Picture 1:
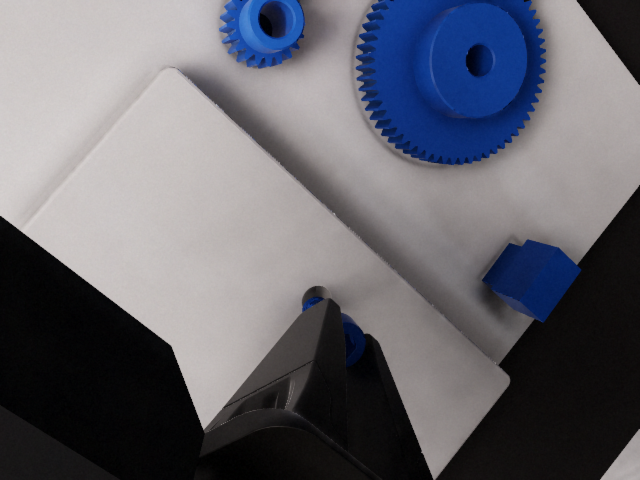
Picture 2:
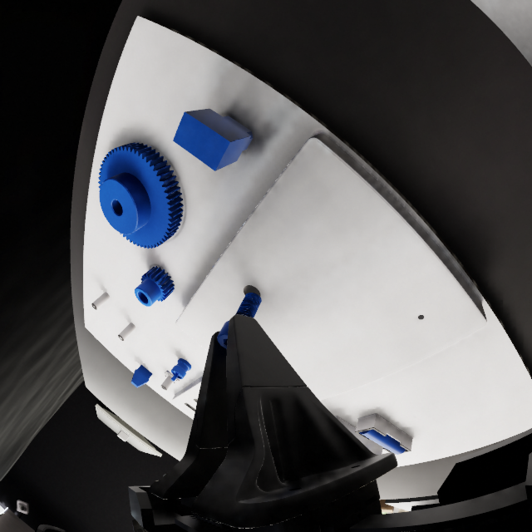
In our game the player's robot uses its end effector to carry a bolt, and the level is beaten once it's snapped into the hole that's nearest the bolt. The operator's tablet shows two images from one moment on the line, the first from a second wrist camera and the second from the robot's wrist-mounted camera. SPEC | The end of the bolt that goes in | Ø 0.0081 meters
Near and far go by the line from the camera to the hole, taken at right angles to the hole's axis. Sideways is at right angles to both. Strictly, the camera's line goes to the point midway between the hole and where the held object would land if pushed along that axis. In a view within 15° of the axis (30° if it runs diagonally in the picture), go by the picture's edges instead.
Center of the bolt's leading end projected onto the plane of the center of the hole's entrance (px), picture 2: (255, 295)
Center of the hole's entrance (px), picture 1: (317, 301)
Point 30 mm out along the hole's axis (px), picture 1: (355, 330)
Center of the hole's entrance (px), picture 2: (251, 293)
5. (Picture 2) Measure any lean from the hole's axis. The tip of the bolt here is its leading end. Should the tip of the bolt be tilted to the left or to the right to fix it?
The tip should be tilted to the right.
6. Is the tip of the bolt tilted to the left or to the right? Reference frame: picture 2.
The tip is tilted to the left.
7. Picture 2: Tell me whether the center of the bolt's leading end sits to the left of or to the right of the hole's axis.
Right
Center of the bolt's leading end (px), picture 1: (315, 309)
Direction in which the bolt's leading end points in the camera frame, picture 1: [-0.25, -0.24, 0.94]
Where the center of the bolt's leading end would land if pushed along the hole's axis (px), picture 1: (313, 307)
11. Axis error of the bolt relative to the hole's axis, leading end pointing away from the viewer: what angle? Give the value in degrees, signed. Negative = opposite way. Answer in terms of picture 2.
-1.7
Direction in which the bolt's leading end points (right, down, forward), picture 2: [0.31, -0.60, 0.74]
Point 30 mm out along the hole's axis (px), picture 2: (221, 336)
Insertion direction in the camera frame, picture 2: [0.38, -0.53, 0.76]
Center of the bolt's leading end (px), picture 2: (253, 298)
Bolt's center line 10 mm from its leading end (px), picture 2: (246, 313)
